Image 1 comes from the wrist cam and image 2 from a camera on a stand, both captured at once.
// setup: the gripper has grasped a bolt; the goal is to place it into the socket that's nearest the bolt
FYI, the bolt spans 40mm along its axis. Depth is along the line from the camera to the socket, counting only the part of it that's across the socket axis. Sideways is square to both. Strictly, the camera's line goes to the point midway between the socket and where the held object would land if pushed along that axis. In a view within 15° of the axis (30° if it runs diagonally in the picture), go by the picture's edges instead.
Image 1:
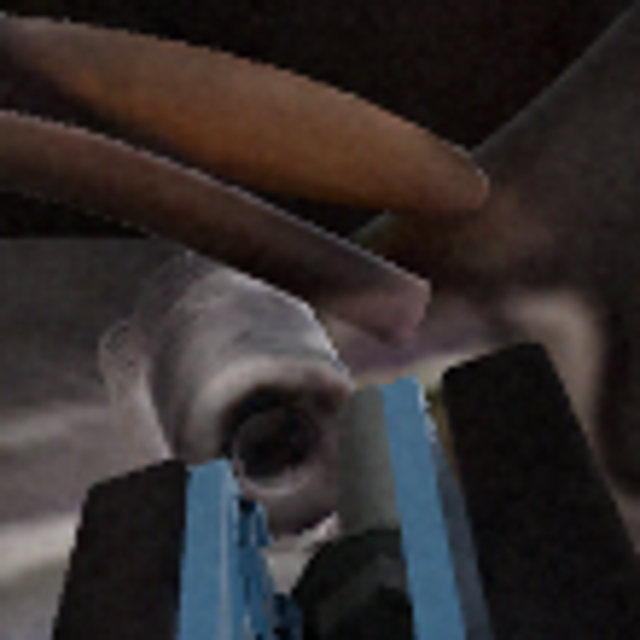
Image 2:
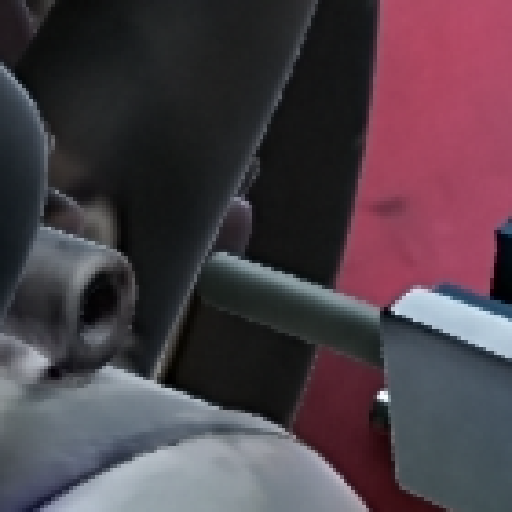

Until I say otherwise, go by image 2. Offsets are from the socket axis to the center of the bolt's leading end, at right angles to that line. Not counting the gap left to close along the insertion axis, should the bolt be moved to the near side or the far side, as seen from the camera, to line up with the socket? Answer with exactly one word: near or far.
near

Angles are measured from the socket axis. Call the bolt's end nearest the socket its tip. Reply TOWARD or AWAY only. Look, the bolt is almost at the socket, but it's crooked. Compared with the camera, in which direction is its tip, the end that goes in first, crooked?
AWAY

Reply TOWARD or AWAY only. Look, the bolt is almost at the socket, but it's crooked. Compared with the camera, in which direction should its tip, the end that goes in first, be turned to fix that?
TOWARD

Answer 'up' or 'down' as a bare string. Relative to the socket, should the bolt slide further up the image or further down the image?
down

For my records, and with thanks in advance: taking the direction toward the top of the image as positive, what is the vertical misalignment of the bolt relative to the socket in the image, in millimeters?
+8.2 mm

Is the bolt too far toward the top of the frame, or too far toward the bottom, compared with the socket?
Too far toward the top
